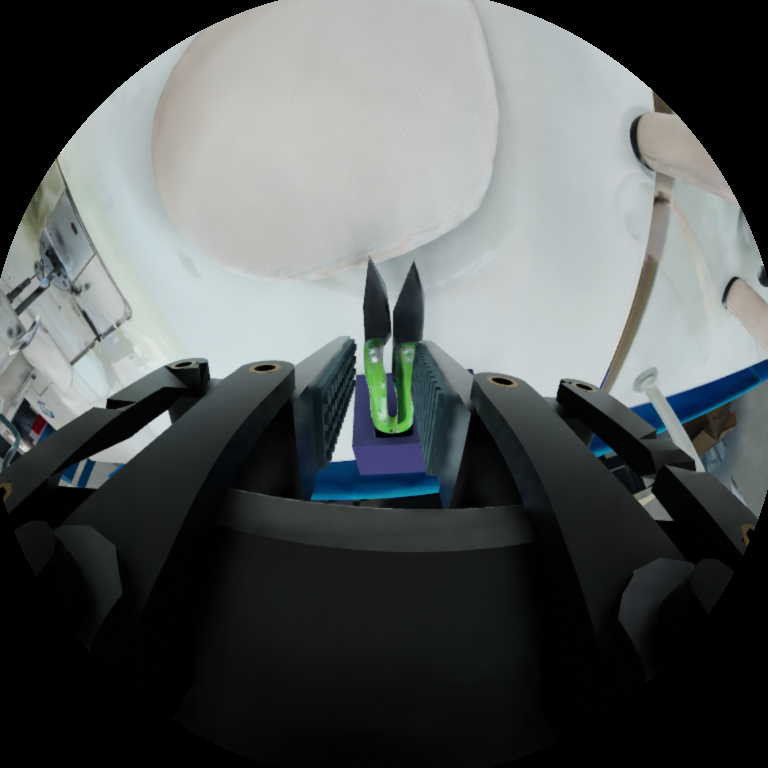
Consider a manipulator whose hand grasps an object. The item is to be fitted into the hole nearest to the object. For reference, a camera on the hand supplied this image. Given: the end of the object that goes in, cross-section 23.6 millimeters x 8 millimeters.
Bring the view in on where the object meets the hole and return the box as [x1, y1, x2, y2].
[290, 280, 500, 490]
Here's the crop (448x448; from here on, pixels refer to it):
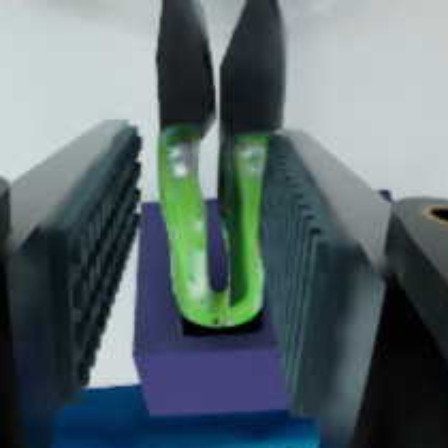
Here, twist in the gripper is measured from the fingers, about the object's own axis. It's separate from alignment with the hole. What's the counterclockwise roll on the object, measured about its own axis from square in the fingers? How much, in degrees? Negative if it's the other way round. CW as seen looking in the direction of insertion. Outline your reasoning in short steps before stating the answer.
Across its leading end, its midline runs from (201, 316) to (241, 315)
Square in the fingers, that would run from (201, 316) to (241, 316)
So it's rolled about 2° counterclockwise
=> 2
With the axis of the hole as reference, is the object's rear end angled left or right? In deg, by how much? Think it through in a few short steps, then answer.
Leading end at (221, 316)
50 mm back along its center line: (216, 198)
If it were straight, that would be at (215, 186)
The difference has a component of 0.2 px left
At about 4.7 px/mm, that's 0.2 / 4.7 = 0.0 mm
Its rear end leans asin(0.0 / 50) = 0° that way
=> 0°
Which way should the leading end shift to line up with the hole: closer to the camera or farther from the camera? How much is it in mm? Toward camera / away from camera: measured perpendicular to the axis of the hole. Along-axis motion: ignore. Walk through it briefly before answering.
Leading end at (221, 316), hole at (221, 322)
Gap along the axis ≈ 3.4 mm
Pushed straight in, it lands at (221, 322)
Its miss has a component of 0.1 px closer to the camera
Scale that way ≈ 2.93 px/mm
Offset = 0.1 / 2.93 = 0.0 mm
=> 0.0 mm
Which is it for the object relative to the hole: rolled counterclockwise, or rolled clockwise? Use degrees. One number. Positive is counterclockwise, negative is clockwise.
-2
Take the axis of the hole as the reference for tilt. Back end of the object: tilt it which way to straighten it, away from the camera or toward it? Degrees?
Away from the camera, 4°
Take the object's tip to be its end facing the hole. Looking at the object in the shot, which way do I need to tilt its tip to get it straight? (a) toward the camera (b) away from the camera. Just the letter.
a
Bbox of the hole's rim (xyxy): [178, 308, 263, 336]
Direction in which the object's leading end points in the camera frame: [0.05, 0.63, 0.78]
